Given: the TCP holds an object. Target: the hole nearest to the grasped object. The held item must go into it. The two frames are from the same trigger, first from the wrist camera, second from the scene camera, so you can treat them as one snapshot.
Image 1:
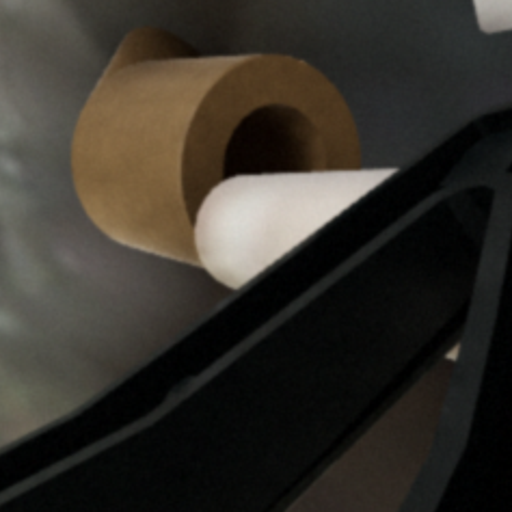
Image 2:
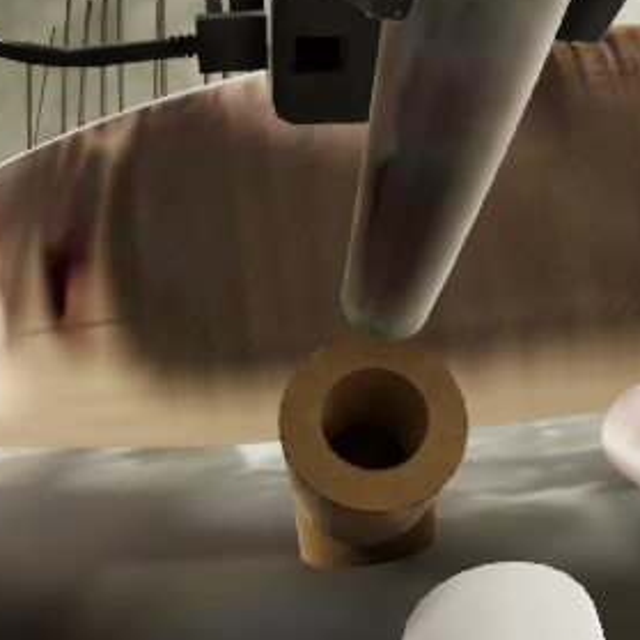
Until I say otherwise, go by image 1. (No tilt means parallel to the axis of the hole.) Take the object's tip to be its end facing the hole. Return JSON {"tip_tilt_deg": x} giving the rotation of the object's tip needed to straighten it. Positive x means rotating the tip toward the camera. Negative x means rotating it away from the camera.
{"tip_tilt_deg": 7}
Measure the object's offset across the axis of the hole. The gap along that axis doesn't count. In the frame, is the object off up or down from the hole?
down
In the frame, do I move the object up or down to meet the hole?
up
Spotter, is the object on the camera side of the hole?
Yes
